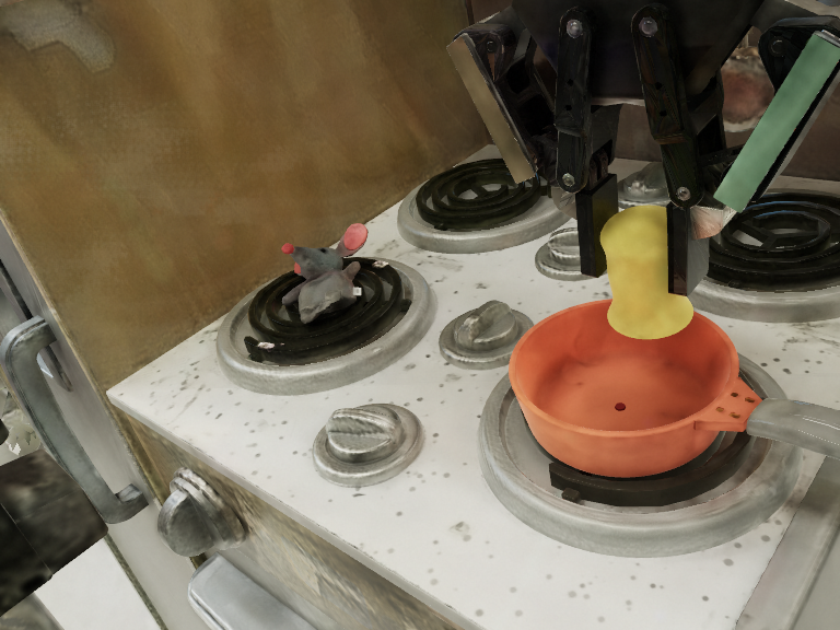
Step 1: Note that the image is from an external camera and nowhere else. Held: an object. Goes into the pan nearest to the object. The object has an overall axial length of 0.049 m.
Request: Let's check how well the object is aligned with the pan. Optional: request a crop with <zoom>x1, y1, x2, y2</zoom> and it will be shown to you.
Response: <zoom>410, 140, 840, 570</zoom>
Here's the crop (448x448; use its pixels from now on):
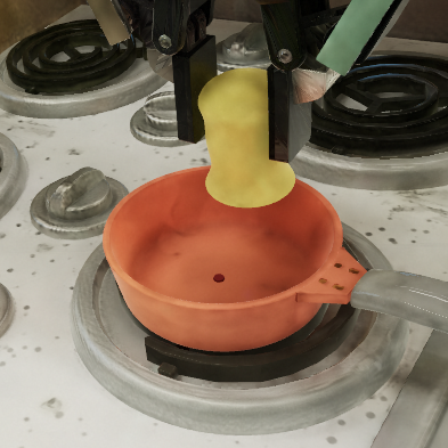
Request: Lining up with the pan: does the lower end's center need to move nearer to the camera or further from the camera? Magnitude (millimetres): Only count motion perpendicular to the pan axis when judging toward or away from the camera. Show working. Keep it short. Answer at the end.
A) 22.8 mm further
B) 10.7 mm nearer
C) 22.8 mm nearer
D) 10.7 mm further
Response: Lower end at [249, 180], pan at [217, 229]
Gap along the axis ≈ 6.4 mm
Pushed straight in, it lands at [250, 193]
Its miss has a component of 33.9 px further from the camera
Scale that way ≈ 1.49 px/mm
Offset = 33.9 / 1.49 = 22.8 mm
Final answer: C
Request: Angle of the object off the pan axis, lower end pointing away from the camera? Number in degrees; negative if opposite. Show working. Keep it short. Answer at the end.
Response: If it were straight, the object would be seen about 56° from end-on
It's seen about 51° from end-on
Its tail end leans 56 - 51 = 5° nearer to the camera, so its lower end points further from the camera
Final answer: 5
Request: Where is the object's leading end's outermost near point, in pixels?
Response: [252, 208]
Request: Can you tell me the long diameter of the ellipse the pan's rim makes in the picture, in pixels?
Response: 223
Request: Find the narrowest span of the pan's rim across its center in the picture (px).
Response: 132
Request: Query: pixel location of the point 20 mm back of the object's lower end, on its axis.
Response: [246, 140]
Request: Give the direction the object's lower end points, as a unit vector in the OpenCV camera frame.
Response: [0.24, 0.78, 0.58]
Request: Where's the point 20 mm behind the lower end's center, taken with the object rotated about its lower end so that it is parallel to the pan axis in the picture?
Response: [247, 138]
